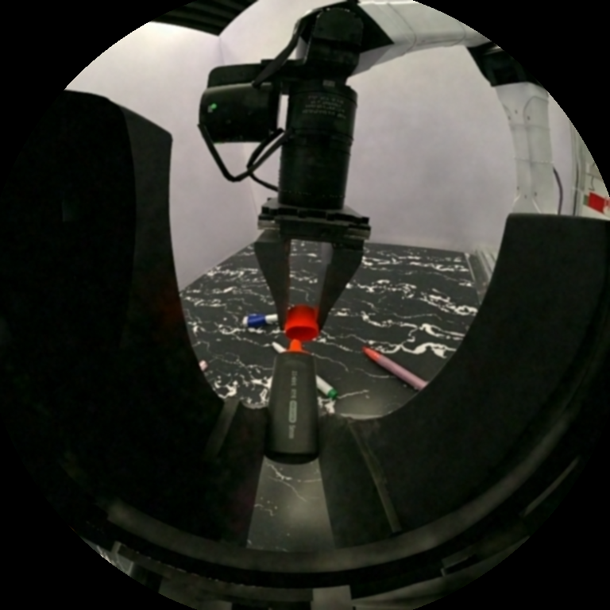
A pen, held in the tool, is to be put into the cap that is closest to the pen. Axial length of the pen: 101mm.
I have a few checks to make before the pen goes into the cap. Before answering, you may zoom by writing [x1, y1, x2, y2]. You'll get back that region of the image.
[240, 290, 340, 390]
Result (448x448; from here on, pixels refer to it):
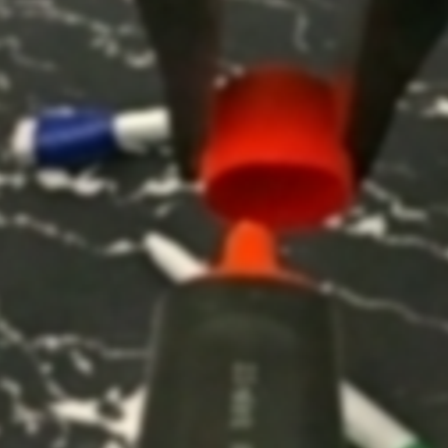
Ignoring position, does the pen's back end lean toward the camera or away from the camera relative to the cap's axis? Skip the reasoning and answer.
toward
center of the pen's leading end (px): (251, 225)
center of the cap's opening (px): (276, 196)
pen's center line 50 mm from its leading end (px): (242, 418)
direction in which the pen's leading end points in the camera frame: [-0.01, -0.38, 0.93]
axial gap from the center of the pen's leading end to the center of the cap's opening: 6.0 mm
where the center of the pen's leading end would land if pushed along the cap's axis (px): (252, 202)
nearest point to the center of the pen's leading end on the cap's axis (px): (276, 218)
